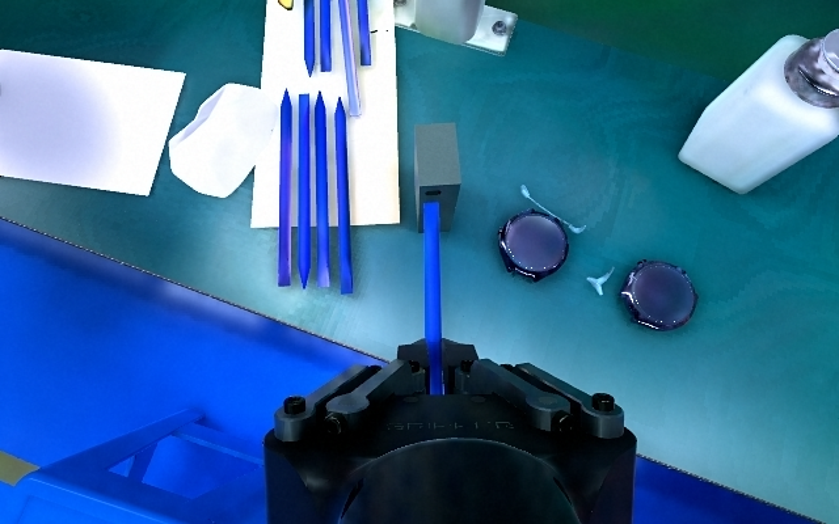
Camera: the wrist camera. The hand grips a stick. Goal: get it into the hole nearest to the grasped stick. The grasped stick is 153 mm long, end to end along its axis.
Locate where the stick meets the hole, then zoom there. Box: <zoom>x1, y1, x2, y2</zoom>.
<zoom>350, 140, 490, 280</zoom>
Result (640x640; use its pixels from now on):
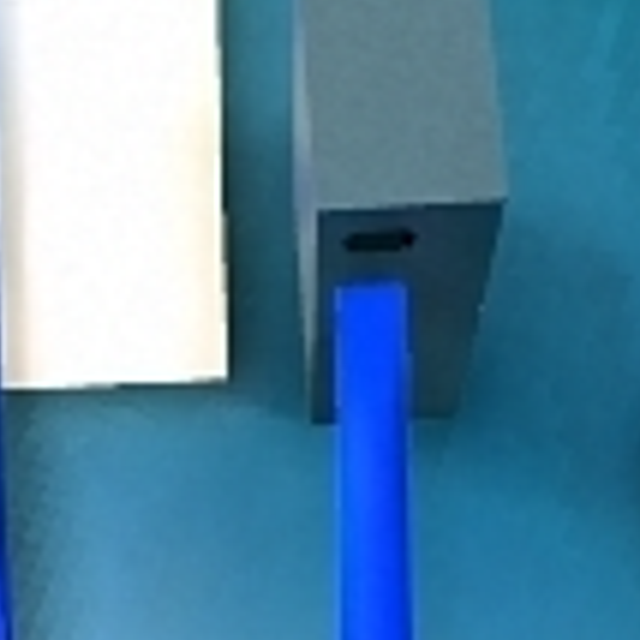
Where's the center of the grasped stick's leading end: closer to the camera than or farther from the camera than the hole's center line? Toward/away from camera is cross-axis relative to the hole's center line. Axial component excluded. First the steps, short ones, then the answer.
Leading end at (371, 286), hole at (379, 241)
Gap along the axis ≈ 8.4 mm
Pushed straight in, it lands at (366, 221)
Its miss has a component of 21.0 px closer to the camera
Scale that way ≈ 3.32 px/mm
Offset = 21.0 / 3.32 = 6.3 mm
So: closer
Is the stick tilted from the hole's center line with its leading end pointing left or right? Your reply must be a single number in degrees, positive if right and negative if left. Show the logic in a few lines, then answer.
Leading end at (371, 286)
30 mm back along its center line: (374, 520)
If it were straight, that would be at (391, 526)
The difference has a component of 15.8 px left
At about 8.65 px/mm, that's 15.8 / 8.65 = 1.8 mm
Its tail end leans asin(1.8 / 30) = 3° that way, so its leading end points right
So: 3
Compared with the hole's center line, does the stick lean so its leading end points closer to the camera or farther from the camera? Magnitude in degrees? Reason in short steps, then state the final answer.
If it were straight, the stick would be seen about 68° from end-on
It's seen about 63° from end-on
Its tail end leans 68 - 63 = 5° closer to the camera, so its leading end points farther from the camera
So: 5° farther
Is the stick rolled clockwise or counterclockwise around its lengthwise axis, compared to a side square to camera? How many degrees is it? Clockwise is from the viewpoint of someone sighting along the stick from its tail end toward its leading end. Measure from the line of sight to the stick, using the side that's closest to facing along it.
Unclear from this view: probably between 20° clockwise and 21° counterclockwise. A closer look or another angle would help.
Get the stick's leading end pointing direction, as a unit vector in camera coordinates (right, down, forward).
[0.00, -0.94, 0.33]
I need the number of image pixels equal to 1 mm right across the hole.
8.1
